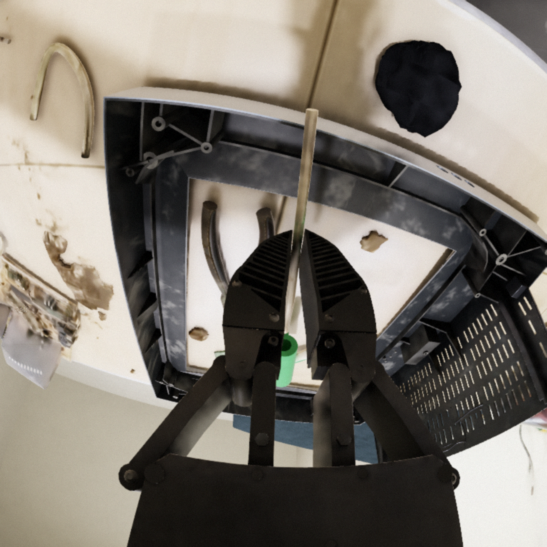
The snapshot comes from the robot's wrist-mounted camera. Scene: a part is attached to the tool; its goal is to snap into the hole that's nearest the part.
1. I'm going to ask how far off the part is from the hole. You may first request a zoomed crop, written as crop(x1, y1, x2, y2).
crop(220, 280, 320, 380)
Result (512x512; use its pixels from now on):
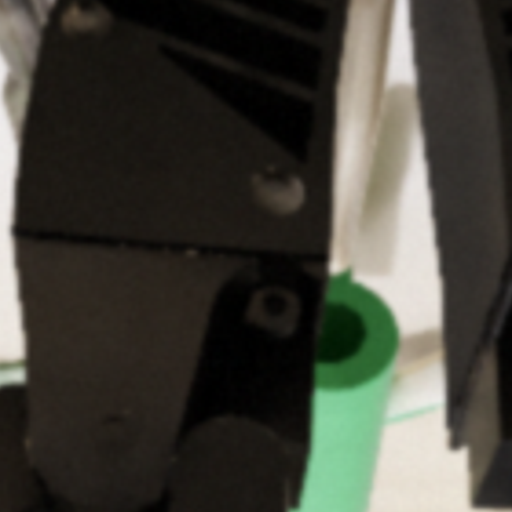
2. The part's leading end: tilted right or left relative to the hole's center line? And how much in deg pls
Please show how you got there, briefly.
Leading end at (335, 261)
30 mm back along its center line: (353, 131)
If it were straight, that would be at (348, 126)
The difference has a component of 5.7 px right
At about 7.96 px/mm, that's 5.7 / 7.96 = 0.7 mm
Its tail end leans asin(0.7 / 30) = 1° that way, so its leading end points left
=> left, 1 degree
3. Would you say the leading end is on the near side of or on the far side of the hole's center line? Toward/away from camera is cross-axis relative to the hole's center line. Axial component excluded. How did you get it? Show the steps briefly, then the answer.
Leading end at (335, 261), hole at (330, 332)
Gap along the axis ≈ 25.7 mm
Pushed straight in, it lands at (326, 354)
Its miss has a component of 22.4 px to the near side
Scale that way ≈ 5.33 px/mm
Offset = 22.4 / 5.33 = 4.2 mm
=> near side
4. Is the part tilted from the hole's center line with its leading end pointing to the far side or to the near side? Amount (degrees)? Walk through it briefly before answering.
Leading end at (335, 261)
30 mm back along its center line: (353, 131)
If it were straight, that would be at (348, 126)
The difference has a component of 4.6 px to the near side
At about 6.0 px/mm, that's 4.6 / 6.0 = 0.8 mm
Its tail end leans asin(0.8 / 30) = 2° that way, so its leading end points to the far side
=> far side, 2 degrees
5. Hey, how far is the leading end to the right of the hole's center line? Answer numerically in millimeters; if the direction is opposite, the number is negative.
-0.3
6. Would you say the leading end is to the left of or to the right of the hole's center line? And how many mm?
left, 0.3 mm
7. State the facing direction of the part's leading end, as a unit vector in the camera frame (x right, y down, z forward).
[-0.04, 0.71, 0.70]
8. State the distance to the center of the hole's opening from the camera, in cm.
22.7 cm
